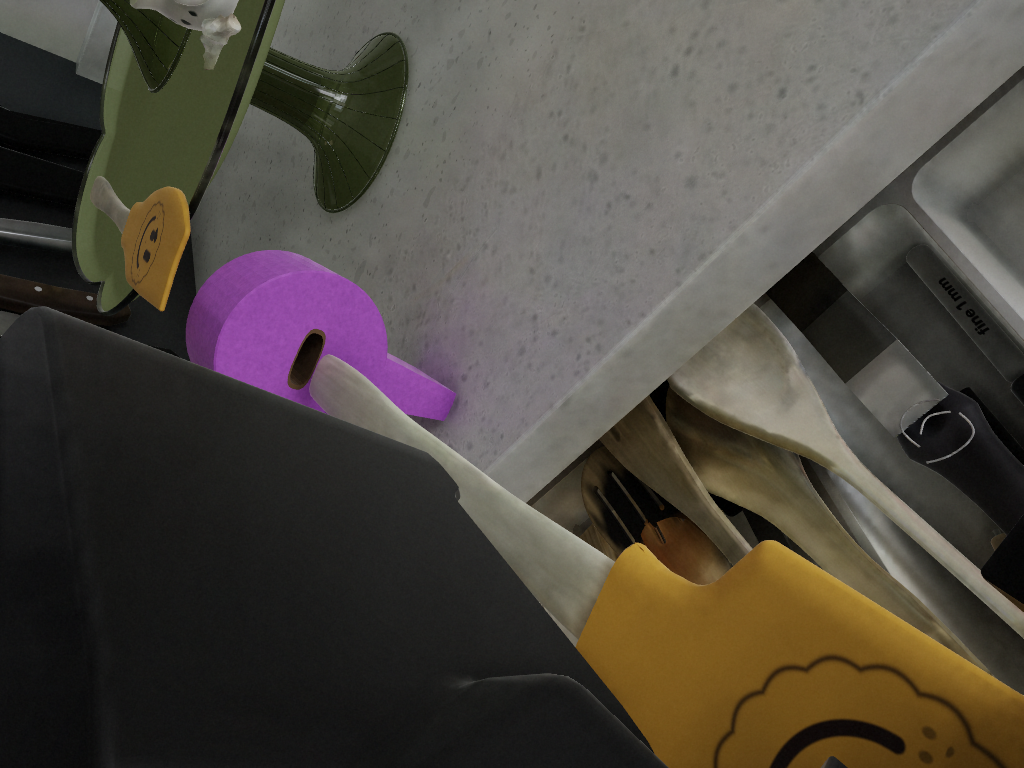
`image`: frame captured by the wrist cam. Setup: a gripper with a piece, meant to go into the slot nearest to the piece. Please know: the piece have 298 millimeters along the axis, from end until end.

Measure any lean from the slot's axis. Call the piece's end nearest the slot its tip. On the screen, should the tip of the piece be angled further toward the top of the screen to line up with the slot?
Yes
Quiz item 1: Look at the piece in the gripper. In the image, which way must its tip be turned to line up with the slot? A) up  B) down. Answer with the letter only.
A
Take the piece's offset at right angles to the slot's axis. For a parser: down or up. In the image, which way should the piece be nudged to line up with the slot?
up
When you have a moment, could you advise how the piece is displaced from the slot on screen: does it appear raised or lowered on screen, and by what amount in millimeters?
Lowered, 3.1 mm
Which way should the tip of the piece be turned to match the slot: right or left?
Left
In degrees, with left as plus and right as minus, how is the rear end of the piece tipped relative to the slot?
+3°
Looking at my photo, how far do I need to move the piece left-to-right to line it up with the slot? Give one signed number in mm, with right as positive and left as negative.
-1.2 mm
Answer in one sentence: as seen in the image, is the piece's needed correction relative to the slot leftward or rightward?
Its needed correction is leftward.
